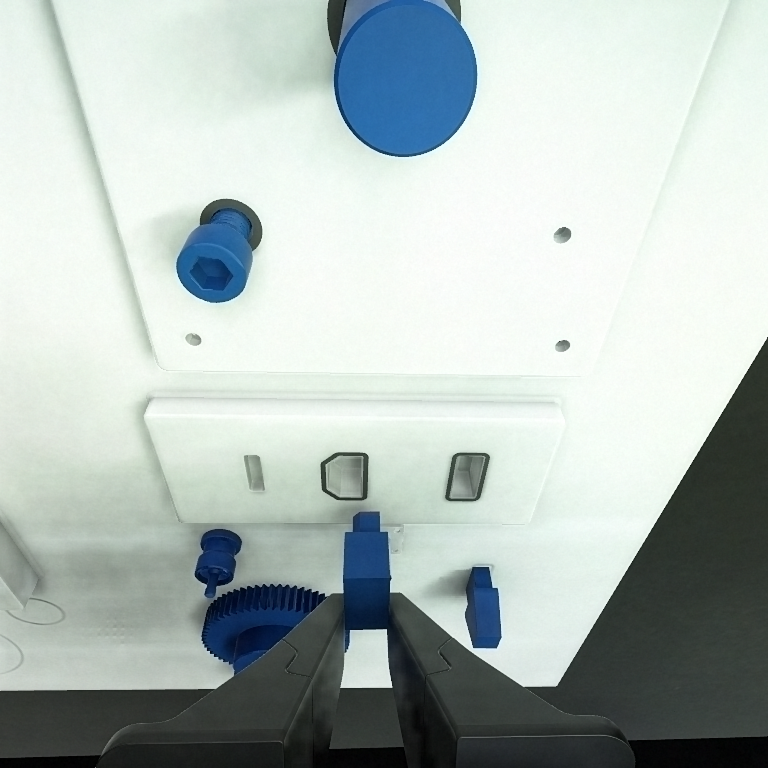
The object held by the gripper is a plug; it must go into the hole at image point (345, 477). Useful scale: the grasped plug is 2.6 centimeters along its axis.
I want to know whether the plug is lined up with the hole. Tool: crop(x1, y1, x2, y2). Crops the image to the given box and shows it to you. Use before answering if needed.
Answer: crop(210, 410, 490, 690)
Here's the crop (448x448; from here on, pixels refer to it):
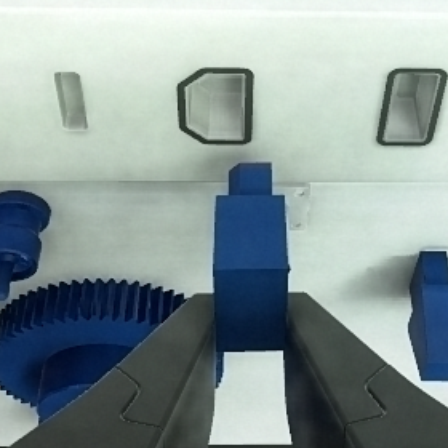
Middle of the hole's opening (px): [216, 108]
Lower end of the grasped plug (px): [250, 194]
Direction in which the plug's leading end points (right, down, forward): [-0.03, -0.52, 0.85]
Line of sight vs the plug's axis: 46.0°
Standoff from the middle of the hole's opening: 10.2 mm
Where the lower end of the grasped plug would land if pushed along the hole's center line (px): [250, 150]
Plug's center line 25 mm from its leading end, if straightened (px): [249, 320]
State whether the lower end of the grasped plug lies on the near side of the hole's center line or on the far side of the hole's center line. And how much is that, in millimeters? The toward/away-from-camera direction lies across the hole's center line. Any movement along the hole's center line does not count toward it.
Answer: Far side, 12.9 mm
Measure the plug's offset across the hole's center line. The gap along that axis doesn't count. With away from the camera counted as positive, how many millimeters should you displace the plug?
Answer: -12.9 mm
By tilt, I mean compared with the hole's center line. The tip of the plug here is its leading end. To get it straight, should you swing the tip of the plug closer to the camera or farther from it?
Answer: closer
